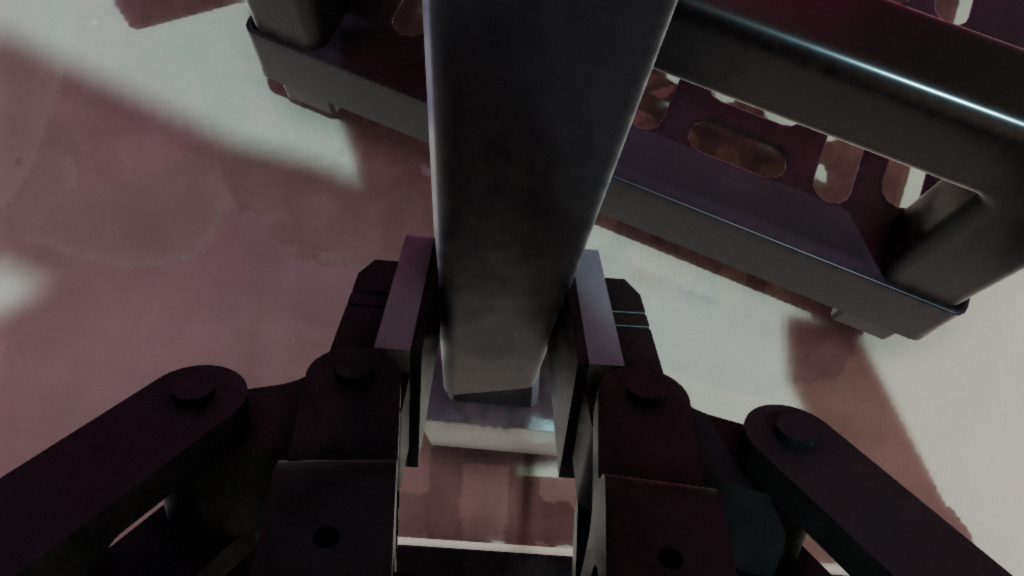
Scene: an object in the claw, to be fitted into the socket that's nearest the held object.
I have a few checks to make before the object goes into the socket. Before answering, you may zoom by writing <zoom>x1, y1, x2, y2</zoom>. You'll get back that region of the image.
<zoom>290, 200, 600, 510</zoom>
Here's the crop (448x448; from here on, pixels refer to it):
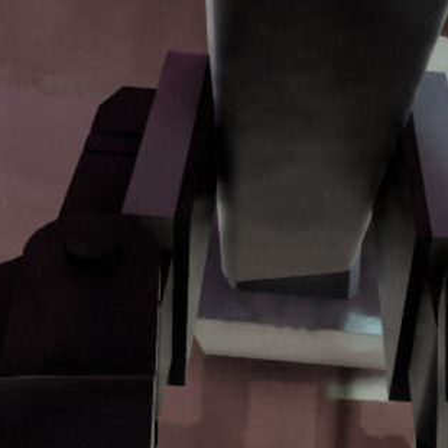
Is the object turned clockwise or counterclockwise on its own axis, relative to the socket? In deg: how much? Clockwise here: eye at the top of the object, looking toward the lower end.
counterclockwise, 10.8°
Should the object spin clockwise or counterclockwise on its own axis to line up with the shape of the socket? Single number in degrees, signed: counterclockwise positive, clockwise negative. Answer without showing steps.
-10.8
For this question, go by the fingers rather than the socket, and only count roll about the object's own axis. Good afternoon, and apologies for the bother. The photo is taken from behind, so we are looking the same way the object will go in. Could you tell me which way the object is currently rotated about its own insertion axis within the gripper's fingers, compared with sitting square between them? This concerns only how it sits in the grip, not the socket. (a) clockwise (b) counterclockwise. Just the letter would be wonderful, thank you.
b
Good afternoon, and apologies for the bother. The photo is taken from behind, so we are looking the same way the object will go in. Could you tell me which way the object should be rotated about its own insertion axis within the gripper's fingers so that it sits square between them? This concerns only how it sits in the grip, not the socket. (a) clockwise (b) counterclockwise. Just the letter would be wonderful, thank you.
a
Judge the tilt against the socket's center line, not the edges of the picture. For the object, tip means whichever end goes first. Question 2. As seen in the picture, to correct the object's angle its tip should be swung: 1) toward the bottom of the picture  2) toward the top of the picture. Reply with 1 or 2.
2
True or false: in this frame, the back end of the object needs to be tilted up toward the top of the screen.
False
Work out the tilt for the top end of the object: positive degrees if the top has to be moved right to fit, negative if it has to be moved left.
-1.8°
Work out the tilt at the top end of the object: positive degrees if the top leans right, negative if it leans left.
+1.8°
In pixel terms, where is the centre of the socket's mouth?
(297, 230)
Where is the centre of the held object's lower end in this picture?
(283, 213)
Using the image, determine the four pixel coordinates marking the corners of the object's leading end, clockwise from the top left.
(213, 158), (340, 148), (355, 271), (223, 283)
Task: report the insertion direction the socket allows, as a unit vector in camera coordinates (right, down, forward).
[-0.04, 0.31, 0.95]
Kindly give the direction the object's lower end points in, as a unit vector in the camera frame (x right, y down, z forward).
[-0.07, 0.38, 0.92]
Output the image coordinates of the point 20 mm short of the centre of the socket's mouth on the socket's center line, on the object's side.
(300, 201)
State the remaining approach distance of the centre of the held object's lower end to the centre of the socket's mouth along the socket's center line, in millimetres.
Unclear when looking along the axis: roughly 1 to 21 mm. A look from the side would help.
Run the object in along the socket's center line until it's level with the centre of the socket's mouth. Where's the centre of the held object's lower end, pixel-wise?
(282, 228)
